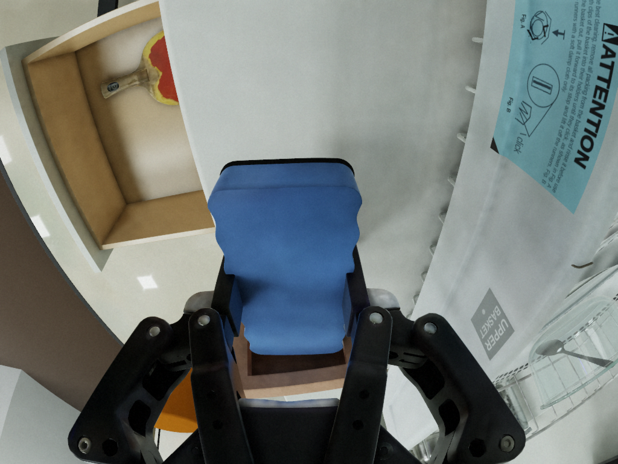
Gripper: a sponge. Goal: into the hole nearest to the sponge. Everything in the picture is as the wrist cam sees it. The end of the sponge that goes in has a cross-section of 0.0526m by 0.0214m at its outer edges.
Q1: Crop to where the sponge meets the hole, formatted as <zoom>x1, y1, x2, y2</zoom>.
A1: <zoom>150, 94, 520, 464</zoom>
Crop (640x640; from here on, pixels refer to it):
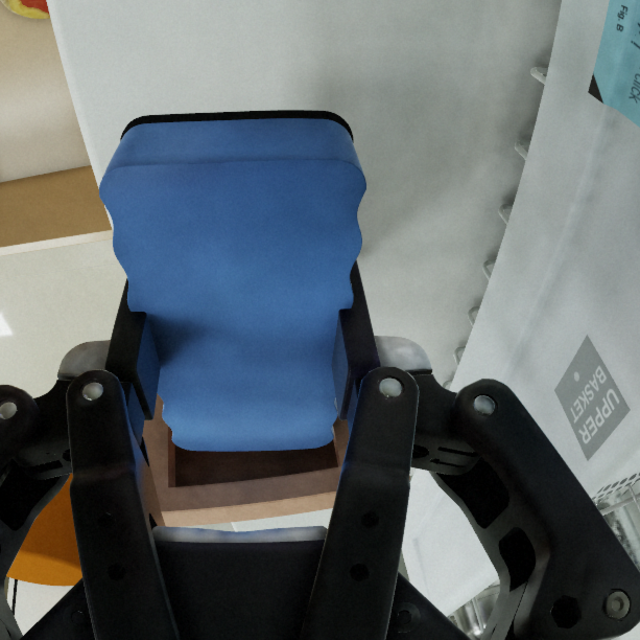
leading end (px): [254, 424]
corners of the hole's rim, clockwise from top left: [168, 422], [328, 401], [342, 466], [167, 488]
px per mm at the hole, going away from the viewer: 2.5
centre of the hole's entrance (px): [250, 445]
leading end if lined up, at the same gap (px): [249, 442]
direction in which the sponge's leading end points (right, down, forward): [0.01, 0.79, 0.61]
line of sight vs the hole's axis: 29 degrees

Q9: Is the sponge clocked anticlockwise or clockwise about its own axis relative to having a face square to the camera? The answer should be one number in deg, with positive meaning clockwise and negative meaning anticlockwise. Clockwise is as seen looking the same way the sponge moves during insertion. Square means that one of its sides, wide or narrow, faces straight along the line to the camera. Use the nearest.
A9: 4

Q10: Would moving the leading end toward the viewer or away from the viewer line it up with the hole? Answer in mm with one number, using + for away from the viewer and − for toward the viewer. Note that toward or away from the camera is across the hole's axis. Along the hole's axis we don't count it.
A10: -6.4
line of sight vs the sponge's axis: 31 degrees

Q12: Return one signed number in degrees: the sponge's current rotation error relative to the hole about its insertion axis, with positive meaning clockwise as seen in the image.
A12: 5

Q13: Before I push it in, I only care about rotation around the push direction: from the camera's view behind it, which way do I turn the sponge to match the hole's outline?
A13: Counterclockwise
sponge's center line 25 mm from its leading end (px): [250, 382]
